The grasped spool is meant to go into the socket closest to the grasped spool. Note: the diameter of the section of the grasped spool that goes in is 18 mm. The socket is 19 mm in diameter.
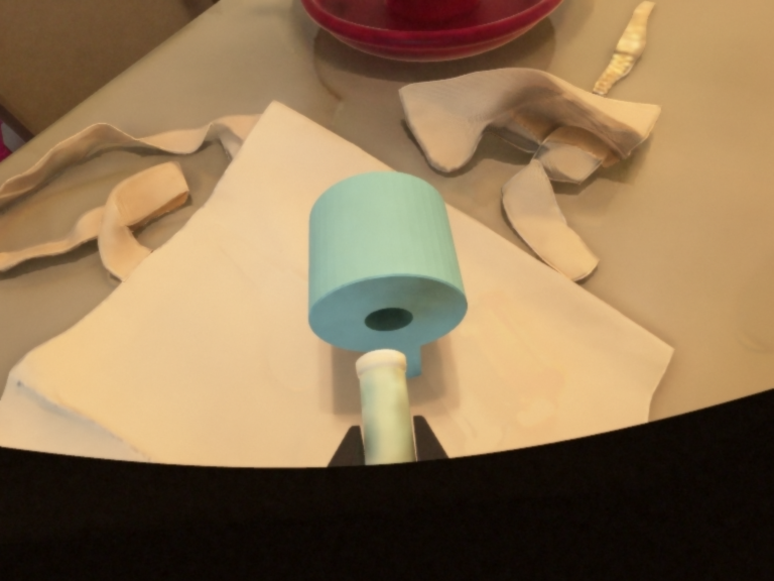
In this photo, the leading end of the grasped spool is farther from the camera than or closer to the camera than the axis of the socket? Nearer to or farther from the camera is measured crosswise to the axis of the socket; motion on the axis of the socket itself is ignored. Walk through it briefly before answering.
Leading end at (380, 358), socket at (388, 319)
Gap along the axis ≈ 16.6 mm
Pushed straight in, it lands at (376, 318)
Its miss has a component of 2.6 px closer to the camera
Scale that way ≈ 1.23 px/mm
Offset = 2.6 / 1.23 = 2.1 mm
So: Closer
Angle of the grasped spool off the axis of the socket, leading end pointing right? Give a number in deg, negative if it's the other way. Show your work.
Leading end at (380, 358)
30 mm back along its center line: (388, 444)
If it were straight, that would be at (388, 444)
The difference has a component of 0.7 px right
At about 3.08 px/mm, that's 0.7 / 3.08 = 0.2 mm
Its rear end leans asin(0.2 / 30) = 0° that way
So: 0
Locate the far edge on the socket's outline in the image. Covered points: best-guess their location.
(389, 330)
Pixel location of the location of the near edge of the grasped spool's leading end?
(379, 348)
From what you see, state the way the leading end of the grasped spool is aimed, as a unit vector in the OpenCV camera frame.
[-0.10, -0.84, 0.54]
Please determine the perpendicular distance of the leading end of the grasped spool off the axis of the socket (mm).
5.0
